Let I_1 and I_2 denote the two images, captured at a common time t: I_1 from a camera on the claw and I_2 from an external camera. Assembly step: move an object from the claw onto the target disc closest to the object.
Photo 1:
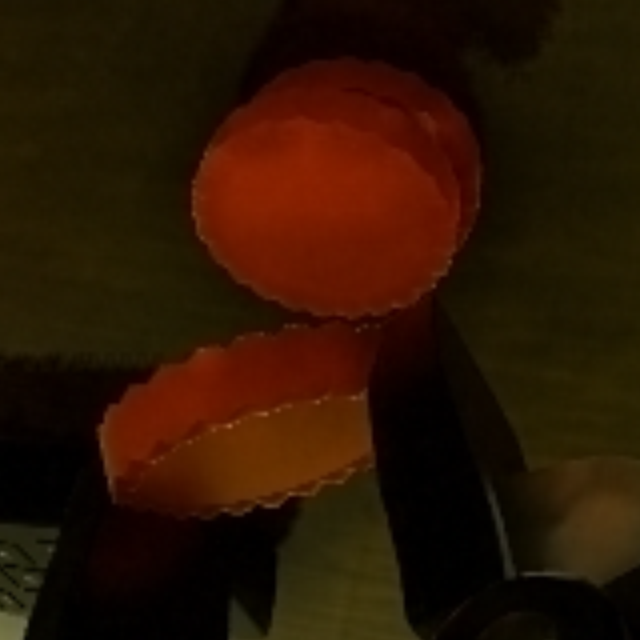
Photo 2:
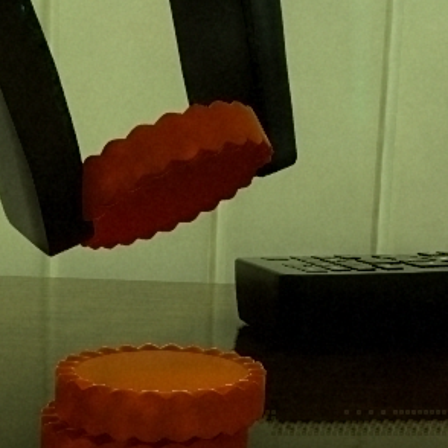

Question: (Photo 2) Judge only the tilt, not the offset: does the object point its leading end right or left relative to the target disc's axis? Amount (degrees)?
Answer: 26.9° right
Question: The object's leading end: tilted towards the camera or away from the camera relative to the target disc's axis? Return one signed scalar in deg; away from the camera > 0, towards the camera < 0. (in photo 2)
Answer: -17.9
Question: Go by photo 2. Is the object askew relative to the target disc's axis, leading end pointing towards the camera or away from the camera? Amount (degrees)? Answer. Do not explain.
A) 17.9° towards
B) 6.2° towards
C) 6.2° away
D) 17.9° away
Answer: A
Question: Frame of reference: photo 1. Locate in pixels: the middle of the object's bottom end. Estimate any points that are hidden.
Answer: [254, 401]
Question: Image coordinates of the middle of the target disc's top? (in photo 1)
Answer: [320, 230]
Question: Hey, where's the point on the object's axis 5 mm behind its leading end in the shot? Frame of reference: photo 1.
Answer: [267, 446]
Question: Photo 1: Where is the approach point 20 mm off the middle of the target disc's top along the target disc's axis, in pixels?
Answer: [282, 363]
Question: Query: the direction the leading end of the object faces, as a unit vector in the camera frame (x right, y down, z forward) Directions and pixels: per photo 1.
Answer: [-0.26, -0.81, 0.52]
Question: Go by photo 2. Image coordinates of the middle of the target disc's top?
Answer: [162, 364]
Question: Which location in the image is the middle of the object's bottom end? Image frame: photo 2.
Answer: [178, 201]
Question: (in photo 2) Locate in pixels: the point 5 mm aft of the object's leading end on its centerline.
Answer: [164, 171]
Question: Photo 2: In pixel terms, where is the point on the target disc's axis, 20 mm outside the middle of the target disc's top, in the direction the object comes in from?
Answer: [166, 234]
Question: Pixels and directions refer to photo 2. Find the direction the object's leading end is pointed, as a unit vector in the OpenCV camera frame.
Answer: [0.44, 0.89, -0.09]
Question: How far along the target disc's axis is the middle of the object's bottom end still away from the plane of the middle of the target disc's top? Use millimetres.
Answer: 25.0 mm
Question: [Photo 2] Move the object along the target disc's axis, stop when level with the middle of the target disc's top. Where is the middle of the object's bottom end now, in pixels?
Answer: [173, 364]
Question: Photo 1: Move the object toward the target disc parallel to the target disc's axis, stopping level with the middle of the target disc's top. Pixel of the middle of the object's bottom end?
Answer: [306, 230]
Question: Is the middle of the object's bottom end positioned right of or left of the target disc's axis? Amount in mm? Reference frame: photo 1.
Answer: 1.6 mm left
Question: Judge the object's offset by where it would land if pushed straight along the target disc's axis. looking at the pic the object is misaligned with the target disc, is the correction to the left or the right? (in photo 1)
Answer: to the right
